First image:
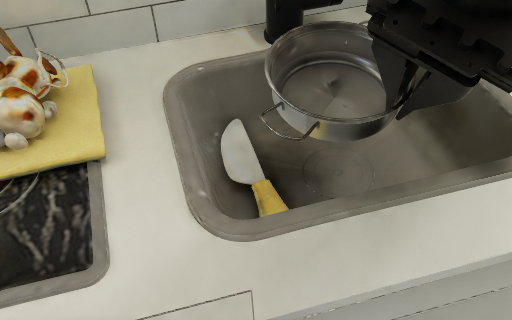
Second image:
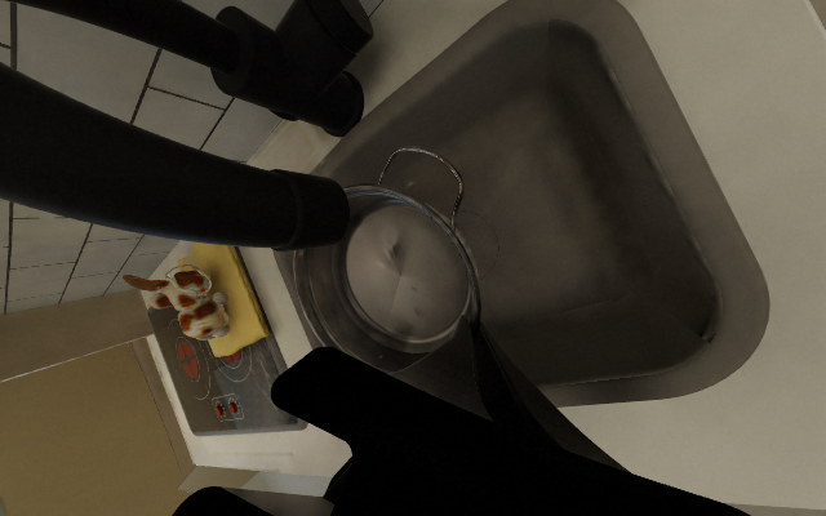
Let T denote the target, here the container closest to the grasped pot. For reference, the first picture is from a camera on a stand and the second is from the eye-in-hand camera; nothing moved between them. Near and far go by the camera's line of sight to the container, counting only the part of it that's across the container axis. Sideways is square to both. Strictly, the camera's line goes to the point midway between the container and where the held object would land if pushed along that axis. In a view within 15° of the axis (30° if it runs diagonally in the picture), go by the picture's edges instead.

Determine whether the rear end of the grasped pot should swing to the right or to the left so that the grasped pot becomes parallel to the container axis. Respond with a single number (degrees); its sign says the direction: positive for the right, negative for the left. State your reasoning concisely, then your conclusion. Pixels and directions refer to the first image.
Leading end at [334, 99]
30 mm back along its center line: [339, 66]
If it were straight, that would be at [337, 63]
The difference has a component of 2.5 px to the right
At about 1.53 px/mm, that's 2.5 / 1.53 = 1.6 mm
Its rear end leans asin(1.6 / 30) = 3° that way, so its leading end points to the left
=> -3

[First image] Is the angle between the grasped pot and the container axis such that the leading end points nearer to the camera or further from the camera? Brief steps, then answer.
If it were straight, the grasped pot would be seen about 52° from end-on
It's seen about 47° from end-on
Its rear end leans 52 - 47 = 5° nearer to the camera, so its leading end points further from the camera
=> Further

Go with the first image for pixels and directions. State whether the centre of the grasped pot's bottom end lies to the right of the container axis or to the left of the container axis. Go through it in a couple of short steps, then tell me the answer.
Leading end at [334, 99], container at [340, 105]
Gap along the axis ≈ 9.0 mm
Pushed straight in, it lands at [333, 108]
Its miss has a component of 6.9 px to the left
Scale that way ≈ 1.41 px/mm
Offset = 6.9 / 1.41 = 4.9 mm
=> Left

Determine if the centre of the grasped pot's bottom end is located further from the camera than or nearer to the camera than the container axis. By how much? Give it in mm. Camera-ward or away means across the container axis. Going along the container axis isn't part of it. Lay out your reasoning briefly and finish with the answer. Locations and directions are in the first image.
The first image: leading end at [334, 99], container at [340, 105]
The second image: leading end at [401, 275], container at [416, 265]
Let g be the gap along the axis, d the offset away from the first image's camera, and s the offset to the right in the first image
s ≈ -4.9 mm
In the first image it looks 4.0 mm out along the axis: 0.78 g + 0.63 d + 0.01 s = 4.0
In the second image it looks 2.4 mm across the axis (down is positive): -0.92 d + 0.39 s = 2.4
Solving: g = 9.0 mm, d = -4.7 mm
=> 4.7 mm nearer
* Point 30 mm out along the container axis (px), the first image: [344, 70]
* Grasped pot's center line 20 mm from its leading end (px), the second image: [382, 288]
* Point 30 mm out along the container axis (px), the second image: [387, 276]
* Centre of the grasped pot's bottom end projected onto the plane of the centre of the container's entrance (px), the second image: [409, 272]

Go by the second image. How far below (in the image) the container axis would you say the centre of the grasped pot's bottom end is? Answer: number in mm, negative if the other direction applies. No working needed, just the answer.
2.3

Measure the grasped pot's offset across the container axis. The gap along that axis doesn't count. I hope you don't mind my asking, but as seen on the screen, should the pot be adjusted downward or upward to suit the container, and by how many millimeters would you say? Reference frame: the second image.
Upward, 2.3 mm
